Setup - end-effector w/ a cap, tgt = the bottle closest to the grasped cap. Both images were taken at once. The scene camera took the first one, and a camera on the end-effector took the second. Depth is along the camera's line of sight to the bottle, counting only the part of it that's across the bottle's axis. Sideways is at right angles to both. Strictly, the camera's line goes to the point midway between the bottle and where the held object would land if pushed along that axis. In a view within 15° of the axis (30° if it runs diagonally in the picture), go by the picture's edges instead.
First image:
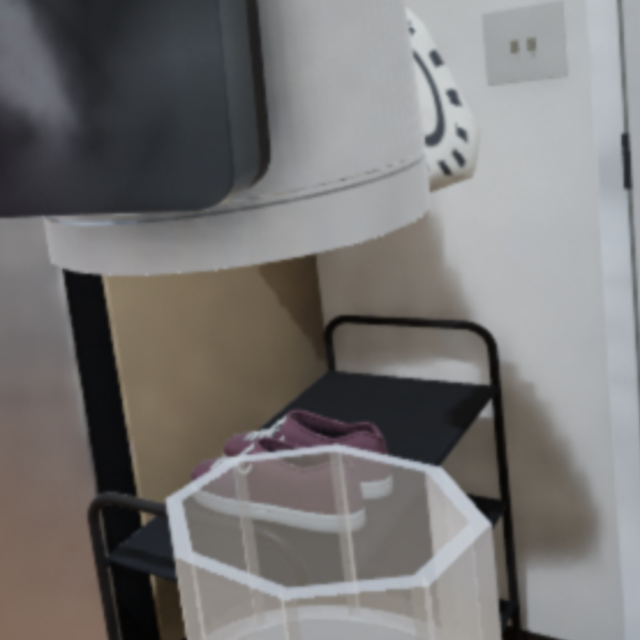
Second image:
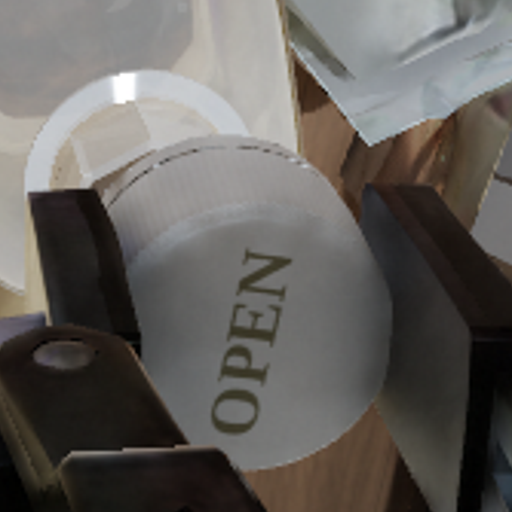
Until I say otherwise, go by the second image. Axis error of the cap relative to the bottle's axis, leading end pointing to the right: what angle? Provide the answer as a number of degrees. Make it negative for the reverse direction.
+0.4

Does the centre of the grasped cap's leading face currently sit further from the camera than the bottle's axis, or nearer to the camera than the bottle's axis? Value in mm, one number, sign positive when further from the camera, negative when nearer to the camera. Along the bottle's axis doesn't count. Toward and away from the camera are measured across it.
-3.6

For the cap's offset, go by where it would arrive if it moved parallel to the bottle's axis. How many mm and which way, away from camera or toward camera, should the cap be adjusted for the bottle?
3.6 mm away from the camera.

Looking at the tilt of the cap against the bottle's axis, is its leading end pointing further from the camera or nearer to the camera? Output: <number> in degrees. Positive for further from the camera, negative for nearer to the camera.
+0.6
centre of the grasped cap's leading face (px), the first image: x=229, y=227
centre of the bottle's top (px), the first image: x=314, y=509
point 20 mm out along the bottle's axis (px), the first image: x=285, y=279
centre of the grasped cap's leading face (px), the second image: x=215, y=265
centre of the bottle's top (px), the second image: x=161, y=233
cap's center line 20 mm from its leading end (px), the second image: x=249, y=337
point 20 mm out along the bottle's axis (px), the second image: x=186, y=293
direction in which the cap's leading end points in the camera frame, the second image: [0.01, -0.30, 0.95]
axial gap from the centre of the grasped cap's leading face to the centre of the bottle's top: 23.9 mm
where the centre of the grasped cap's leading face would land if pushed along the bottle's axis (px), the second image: x=182, y=196
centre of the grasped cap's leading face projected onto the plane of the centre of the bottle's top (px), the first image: x=264, y=489

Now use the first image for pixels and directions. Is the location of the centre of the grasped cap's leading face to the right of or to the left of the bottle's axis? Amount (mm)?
left, 3.8 mm

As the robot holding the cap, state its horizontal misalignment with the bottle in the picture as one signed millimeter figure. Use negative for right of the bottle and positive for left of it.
+3.8 mm
